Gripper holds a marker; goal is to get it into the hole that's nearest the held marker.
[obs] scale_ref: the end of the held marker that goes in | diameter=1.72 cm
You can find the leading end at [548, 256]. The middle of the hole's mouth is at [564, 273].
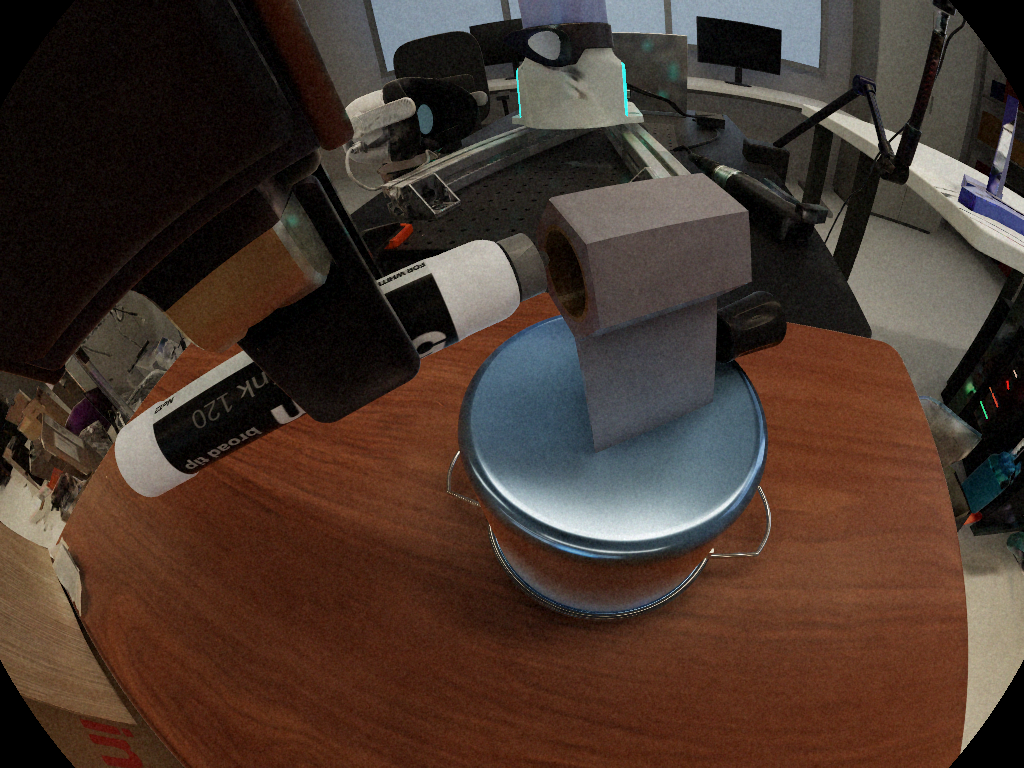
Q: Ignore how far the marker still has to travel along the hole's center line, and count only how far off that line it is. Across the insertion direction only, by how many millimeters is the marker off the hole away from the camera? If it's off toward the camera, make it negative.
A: +4 mm
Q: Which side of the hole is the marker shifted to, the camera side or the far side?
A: The far side, 4 mm.
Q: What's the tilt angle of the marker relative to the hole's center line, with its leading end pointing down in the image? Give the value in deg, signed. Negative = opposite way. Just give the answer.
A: -5.5
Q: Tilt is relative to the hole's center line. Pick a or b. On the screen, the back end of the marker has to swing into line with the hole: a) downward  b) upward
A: b
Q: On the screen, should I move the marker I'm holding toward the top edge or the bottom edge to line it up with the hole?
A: bottom
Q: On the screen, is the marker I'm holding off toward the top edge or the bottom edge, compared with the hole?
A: top
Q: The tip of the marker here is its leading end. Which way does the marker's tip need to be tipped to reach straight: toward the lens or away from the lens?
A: Toward the lens, by 3.0°.
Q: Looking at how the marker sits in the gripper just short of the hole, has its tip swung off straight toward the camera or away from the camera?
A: Its tip has swung 3.0° away from the camera.
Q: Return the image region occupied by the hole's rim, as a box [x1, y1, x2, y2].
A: [546, 229, 585, 317]
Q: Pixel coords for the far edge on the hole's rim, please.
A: [551, 276]
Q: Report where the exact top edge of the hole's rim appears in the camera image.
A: [551, 230]
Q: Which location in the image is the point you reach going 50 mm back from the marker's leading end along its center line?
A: [316, 360]
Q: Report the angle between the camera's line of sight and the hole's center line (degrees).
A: 70.8°
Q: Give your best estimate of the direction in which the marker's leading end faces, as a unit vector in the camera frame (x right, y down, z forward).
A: [0.89, -0.42, 0.15]
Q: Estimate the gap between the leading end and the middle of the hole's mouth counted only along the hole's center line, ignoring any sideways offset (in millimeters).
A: 1 mm
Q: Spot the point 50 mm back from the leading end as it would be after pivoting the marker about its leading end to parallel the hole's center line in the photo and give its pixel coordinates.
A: [310, 335]
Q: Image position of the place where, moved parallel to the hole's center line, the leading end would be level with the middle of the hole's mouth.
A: [552, 255]
